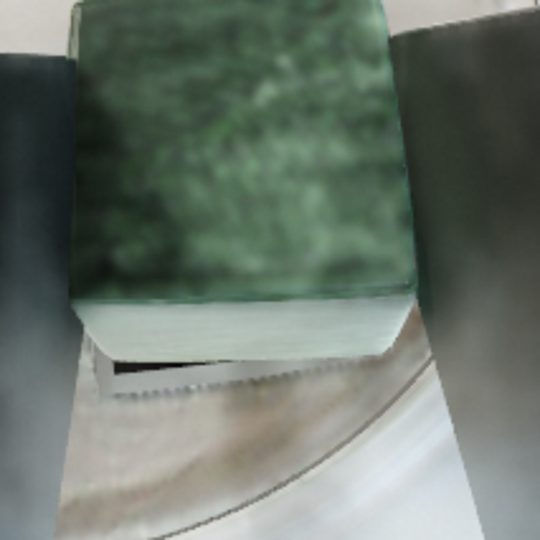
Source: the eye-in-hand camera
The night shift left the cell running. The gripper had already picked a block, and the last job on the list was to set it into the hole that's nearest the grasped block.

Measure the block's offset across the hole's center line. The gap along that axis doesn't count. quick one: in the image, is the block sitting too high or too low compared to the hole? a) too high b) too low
b

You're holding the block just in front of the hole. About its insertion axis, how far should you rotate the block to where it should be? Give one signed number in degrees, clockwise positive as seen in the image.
-8°
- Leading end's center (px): (239, 225)
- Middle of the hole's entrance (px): (223, 238)
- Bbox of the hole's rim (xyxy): [66, 89, 401, 403]
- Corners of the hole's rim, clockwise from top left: (66, 135), (336, 89), (401, 354), (98, 403)
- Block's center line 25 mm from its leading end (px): (231, 147)
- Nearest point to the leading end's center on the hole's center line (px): (219, 201)
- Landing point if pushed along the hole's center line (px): (241, 261)
